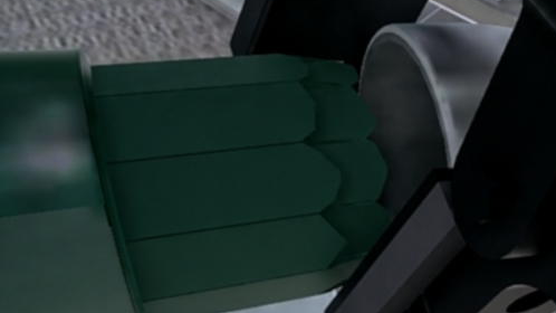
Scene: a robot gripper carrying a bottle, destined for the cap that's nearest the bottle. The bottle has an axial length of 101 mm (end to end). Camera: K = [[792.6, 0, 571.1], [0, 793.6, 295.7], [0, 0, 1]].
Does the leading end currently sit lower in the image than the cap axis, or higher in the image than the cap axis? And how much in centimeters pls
lower, 0.01 cm
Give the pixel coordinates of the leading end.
[364, 169]
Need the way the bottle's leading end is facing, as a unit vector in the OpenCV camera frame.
[0.89, -0.19, 0.41]
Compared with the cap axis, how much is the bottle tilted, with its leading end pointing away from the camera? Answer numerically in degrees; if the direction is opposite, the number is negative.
-6
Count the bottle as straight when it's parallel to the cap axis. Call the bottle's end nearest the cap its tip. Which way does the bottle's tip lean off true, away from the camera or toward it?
Toward
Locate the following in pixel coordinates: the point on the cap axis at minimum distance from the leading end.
[364, 168]
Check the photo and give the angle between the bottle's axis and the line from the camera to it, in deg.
78 deg
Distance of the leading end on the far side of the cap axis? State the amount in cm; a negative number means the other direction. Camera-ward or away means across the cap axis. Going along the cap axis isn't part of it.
0.02
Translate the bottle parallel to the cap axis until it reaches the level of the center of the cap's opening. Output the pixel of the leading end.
[401, 164]
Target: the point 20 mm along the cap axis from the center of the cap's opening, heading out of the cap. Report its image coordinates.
[261, 181]
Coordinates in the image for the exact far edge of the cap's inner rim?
[366, 168]
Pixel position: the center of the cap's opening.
[402, 163]
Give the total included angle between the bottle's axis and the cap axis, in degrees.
6 deg
